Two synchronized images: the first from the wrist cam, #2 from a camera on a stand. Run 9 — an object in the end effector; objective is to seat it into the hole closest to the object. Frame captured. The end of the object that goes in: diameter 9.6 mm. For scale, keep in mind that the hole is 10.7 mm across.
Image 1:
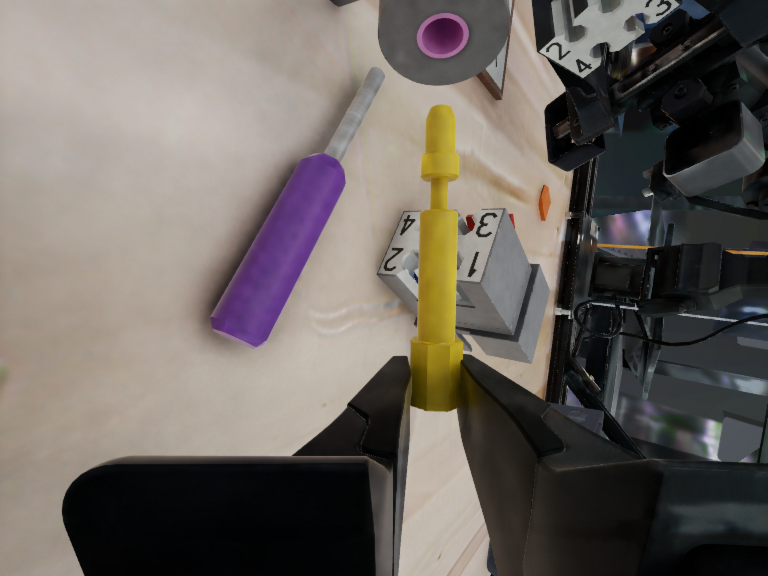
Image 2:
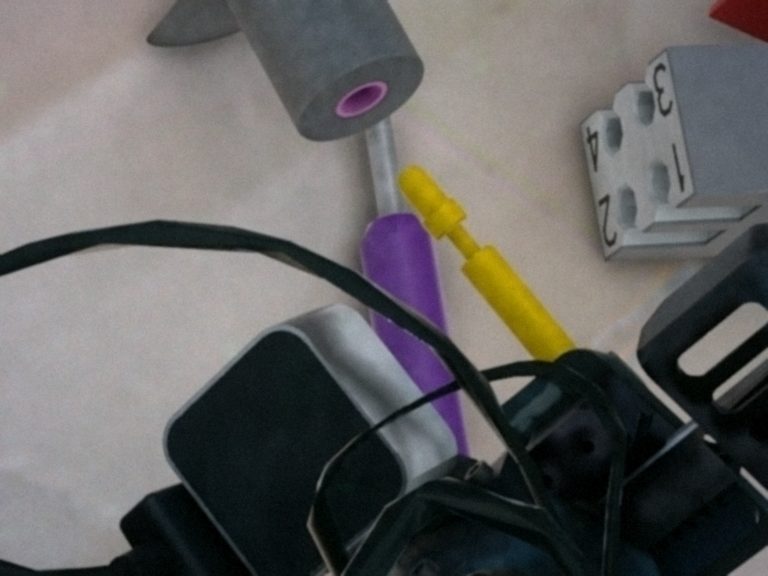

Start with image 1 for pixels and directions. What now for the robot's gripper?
Swing the object's tail end 20° toward the camera, pivoting on its leading end. Shift the object 1.7 mm toward the camera. Then guide it straight in.
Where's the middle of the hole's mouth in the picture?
(442, 37)
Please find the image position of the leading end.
(441, 107)
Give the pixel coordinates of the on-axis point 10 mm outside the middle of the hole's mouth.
(442, 68)
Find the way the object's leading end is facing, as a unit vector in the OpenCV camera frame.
[0.01, -1.00, -0.05]
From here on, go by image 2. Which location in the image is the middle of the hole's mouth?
(361, 99)
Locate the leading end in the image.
(404, 171)
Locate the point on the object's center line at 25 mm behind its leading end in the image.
(473, 253)
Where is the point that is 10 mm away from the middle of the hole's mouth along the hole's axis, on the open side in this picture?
(380, 133)
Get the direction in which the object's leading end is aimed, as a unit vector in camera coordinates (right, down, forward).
[-0.63, -0.77, 0.07]
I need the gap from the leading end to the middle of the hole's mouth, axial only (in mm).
20.6
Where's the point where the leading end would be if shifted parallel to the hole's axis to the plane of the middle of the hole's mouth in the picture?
(365, 100)
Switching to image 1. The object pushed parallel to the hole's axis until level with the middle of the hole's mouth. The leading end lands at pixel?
(440, 42)
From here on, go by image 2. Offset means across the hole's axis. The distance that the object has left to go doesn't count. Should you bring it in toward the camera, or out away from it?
In toward the camera
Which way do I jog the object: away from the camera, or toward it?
toward
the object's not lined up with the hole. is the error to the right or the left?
to the right
